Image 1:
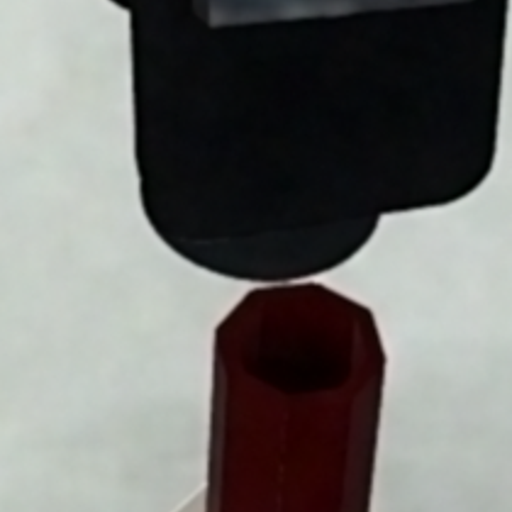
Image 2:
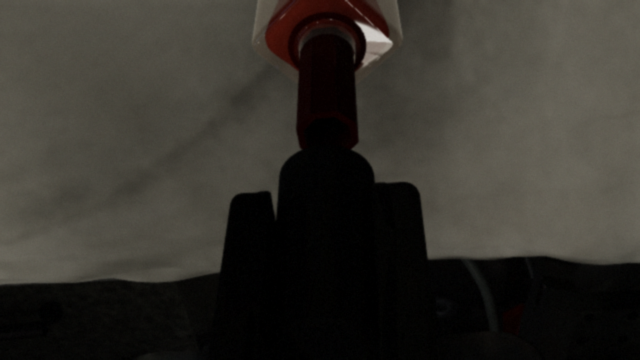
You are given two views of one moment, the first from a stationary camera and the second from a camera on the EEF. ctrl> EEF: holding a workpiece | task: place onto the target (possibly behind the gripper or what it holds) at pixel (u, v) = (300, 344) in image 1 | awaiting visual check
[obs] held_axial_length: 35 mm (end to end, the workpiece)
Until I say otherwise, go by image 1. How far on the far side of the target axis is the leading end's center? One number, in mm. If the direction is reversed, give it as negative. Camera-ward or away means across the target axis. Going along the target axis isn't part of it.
-0.7

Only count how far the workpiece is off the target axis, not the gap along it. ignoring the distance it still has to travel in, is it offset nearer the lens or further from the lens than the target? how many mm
nearer the lens, 0.7 mm
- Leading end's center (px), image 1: (261, 194)
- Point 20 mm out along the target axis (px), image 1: (315, 151)
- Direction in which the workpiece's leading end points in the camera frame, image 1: [-0.11, 0.60, 0.79]
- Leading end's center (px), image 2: (326, 179)
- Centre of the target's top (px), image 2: (327, 135)
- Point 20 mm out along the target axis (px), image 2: (328, 209)
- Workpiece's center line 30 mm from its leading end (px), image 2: (327, 325)
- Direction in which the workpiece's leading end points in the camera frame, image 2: [0.01, -0.70, 0.71]
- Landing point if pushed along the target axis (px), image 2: (326, 121)
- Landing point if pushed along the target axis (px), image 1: (251, 348)
